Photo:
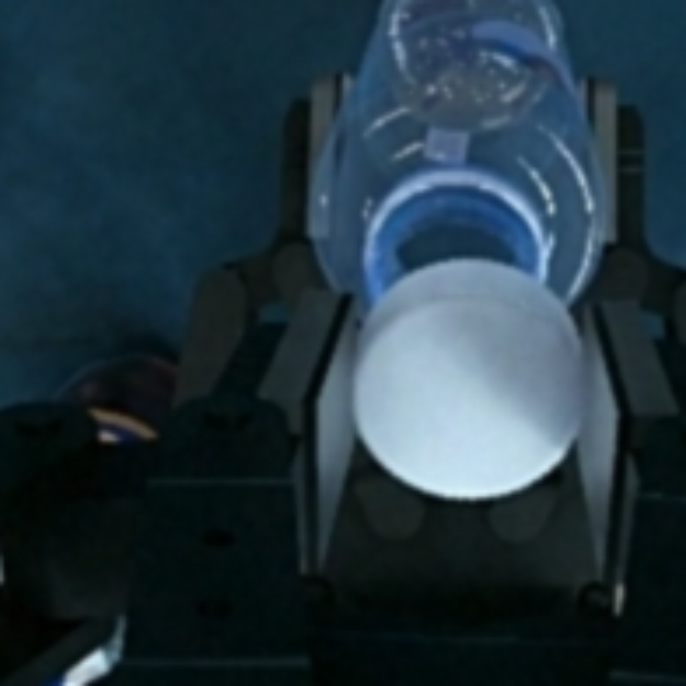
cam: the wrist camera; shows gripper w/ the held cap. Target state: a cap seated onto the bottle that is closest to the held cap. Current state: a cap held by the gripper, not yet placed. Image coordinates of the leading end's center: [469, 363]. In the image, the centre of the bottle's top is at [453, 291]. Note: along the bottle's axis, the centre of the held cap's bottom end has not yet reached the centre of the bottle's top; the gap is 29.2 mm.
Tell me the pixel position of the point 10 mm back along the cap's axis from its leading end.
[467, 395]
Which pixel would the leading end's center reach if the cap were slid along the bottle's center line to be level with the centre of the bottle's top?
[472, 276]
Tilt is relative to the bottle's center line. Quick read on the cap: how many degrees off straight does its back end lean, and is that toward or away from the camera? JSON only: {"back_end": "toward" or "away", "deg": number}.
{"back_end": "toward", "deg": 4}
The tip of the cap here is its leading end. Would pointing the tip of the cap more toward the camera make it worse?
No
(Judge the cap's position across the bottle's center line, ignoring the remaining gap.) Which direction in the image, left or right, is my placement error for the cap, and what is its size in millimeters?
Right, 2.9 mm
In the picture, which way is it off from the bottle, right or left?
right
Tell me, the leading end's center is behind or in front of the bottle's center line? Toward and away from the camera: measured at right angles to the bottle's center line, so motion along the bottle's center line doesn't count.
In front
